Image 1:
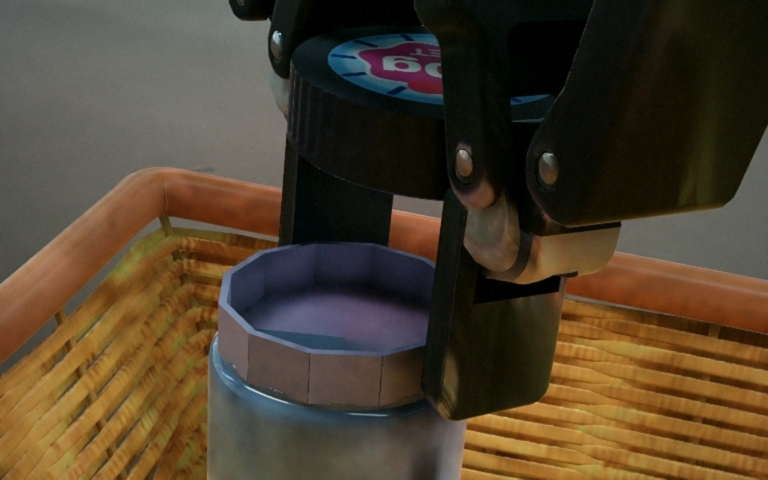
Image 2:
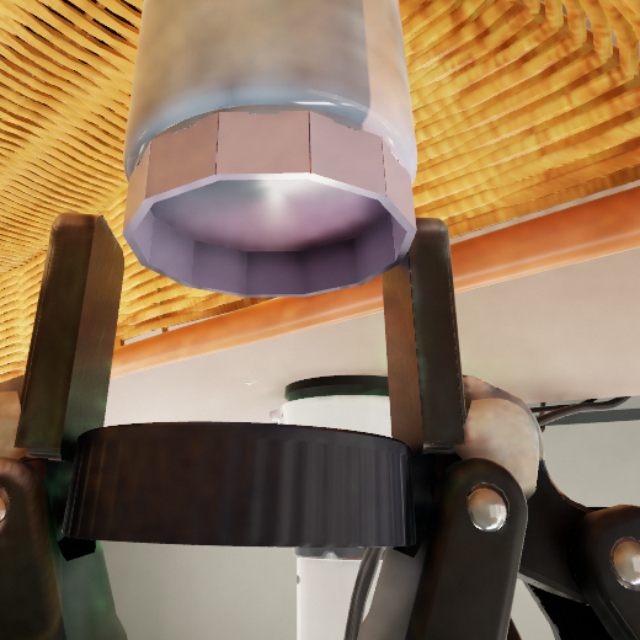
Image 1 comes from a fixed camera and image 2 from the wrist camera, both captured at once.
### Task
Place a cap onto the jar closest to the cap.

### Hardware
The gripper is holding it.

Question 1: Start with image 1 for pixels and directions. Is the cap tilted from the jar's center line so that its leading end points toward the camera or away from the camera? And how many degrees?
Away, 1 degree
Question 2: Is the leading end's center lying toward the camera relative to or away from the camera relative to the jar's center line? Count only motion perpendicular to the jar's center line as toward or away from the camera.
Away
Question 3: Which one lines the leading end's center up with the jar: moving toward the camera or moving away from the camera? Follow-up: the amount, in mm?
Toward, 4.5 mm
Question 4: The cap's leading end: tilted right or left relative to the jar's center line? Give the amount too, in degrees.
Left, 1 degree
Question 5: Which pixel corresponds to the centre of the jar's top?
(345, 292)
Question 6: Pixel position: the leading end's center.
(436, 142)
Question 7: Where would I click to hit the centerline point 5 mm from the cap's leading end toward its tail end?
(439, 115)
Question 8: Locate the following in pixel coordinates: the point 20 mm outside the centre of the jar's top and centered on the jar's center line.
(351, 189)
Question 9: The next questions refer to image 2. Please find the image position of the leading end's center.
(246, 444)
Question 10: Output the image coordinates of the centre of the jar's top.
(270, 249)
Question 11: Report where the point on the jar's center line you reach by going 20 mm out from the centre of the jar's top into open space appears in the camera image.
(268, 374)
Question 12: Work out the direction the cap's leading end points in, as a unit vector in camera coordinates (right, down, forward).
[0.02, -0.91, 0.42]
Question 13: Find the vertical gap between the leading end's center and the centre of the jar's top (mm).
28.2 mm
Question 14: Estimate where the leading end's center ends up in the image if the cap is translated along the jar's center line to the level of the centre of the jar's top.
(251, 282)
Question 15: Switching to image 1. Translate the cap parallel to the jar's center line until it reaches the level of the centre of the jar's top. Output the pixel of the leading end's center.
(422, 287)
